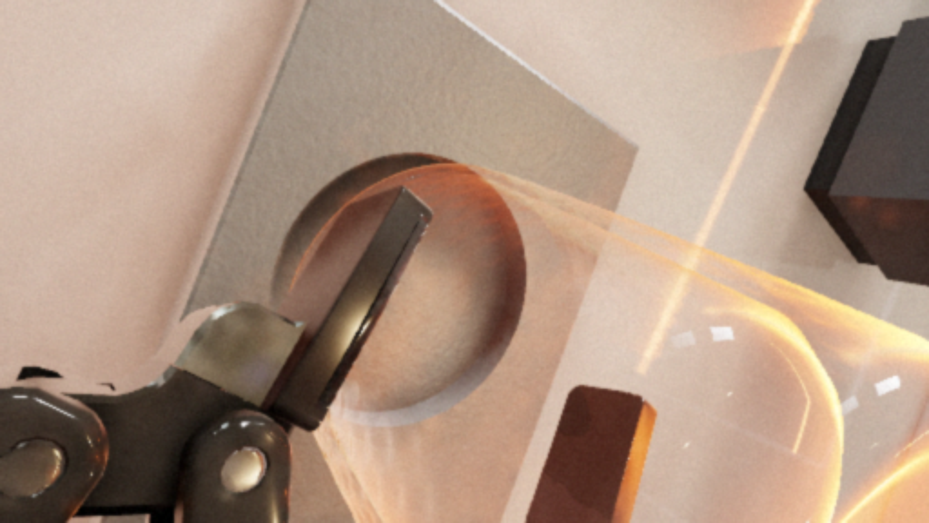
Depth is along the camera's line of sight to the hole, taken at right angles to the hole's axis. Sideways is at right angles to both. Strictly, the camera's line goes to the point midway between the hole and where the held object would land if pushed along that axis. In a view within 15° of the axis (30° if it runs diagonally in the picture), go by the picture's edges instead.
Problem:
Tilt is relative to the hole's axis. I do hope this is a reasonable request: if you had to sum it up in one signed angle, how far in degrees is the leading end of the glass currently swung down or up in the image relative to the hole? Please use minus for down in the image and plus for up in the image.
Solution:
+6°

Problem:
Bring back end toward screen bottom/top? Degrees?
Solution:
Toward screen top, 6°

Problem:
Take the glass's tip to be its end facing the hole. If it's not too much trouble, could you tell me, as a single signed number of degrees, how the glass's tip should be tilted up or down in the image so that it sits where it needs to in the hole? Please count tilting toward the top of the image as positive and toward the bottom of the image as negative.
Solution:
-6°

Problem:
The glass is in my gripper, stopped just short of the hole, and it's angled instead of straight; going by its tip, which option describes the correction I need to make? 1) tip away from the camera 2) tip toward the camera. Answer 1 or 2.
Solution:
2

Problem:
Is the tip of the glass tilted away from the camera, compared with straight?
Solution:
Yes

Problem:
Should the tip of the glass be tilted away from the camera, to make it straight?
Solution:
No

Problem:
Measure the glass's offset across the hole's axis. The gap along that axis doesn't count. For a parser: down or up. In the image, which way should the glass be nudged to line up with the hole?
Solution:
up

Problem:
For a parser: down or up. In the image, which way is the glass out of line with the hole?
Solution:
down

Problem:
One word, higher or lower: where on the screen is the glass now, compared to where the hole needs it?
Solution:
lower
